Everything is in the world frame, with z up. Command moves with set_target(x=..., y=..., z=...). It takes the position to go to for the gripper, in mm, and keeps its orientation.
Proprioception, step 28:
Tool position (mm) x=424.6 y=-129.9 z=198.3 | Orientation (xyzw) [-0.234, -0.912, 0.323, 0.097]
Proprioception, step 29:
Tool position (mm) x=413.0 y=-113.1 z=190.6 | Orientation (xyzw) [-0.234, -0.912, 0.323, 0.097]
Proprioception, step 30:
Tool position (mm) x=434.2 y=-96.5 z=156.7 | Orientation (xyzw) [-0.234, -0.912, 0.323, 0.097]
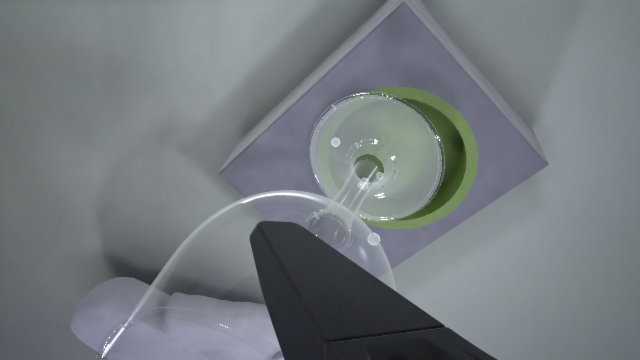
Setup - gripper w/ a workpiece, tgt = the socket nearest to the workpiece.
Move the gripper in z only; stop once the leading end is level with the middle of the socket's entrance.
set_target(x=434.2, y=-96.5, z=151.1)

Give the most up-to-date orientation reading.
[-0.234, -0.912, 0.323, 0.097]

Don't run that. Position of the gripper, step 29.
x=413.0 y=-113.1 z=190.6
